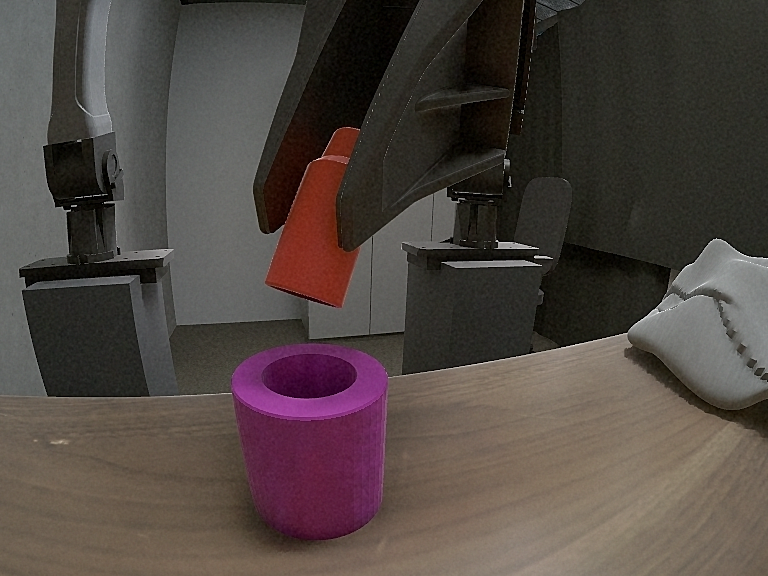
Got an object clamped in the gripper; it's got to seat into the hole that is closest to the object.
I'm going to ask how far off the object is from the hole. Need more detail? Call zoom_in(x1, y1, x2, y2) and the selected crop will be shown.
zoom_in(90, 140, 430, 480)
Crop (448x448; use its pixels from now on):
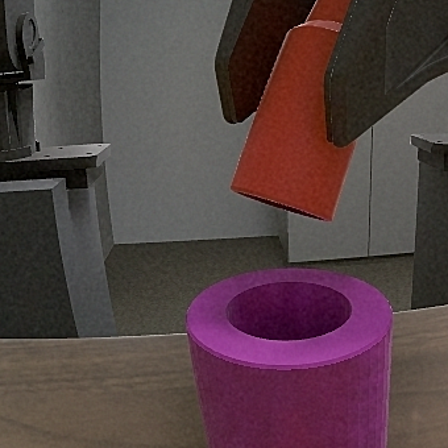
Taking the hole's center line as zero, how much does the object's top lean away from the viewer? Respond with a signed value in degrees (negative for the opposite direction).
19
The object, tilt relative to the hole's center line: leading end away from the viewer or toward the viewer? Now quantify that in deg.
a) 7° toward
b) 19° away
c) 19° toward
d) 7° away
c
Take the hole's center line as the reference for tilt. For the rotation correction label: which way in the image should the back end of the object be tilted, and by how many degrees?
Left, 19°
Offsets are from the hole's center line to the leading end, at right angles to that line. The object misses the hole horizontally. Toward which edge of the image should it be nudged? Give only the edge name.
right
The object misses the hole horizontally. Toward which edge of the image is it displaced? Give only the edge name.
left
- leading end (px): (280, 206)
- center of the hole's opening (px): (288, 307)
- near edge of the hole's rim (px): (290, 340)
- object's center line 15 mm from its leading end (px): (308, 122)
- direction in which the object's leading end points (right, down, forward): [-0.28, 0.95, -0.14]
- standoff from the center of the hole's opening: 19.0 mm
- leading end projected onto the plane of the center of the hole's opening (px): (284, 308)
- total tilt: 26°
